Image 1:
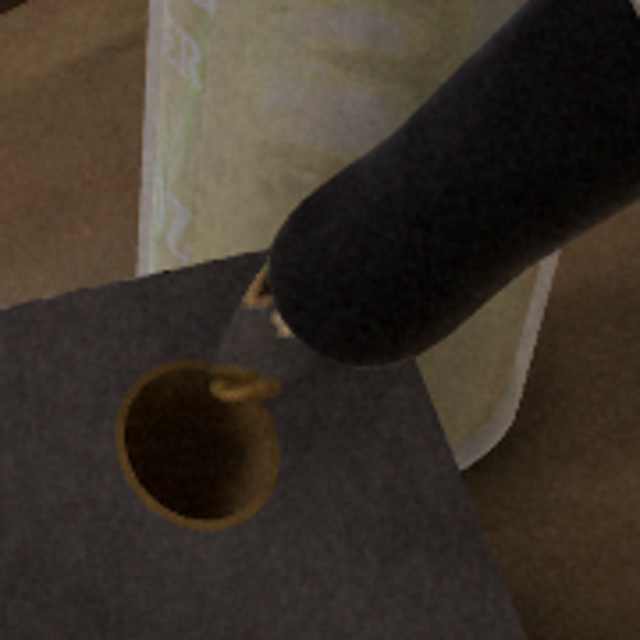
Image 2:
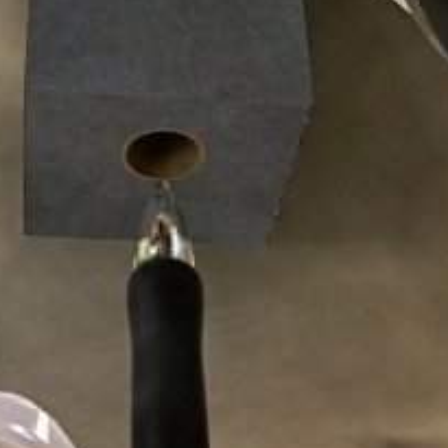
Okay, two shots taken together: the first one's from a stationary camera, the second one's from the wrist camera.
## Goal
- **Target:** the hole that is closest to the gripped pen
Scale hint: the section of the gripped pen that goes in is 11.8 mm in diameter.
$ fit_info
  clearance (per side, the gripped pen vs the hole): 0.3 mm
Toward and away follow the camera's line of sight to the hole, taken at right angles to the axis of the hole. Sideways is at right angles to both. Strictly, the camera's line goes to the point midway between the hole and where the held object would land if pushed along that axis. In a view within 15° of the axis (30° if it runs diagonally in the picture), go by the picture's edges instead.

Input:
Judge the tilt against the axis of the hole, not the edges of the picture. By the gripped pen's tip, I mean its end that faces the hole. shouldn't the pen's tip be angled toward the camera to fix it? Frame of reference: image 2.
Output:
yes

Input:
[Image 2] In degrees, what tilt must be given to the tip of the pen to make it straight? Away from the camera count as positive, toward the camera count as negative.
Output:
-4°

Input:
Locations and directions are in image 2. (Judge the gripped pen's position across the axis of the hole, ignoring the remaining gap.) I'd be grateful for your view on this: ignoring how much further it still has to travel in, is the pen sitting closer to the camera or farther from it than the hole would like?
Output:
closer

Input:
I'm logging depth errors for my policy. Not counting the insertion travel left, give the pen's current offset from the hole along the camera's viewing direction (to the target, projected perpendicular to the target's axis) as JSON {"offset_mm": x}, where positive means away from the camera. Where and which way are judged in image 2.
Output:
{"offset_mm": -2.8}

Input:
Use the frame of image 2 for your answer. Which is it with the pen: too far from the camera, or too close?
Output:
Too close to the camera, 2.8 mm.
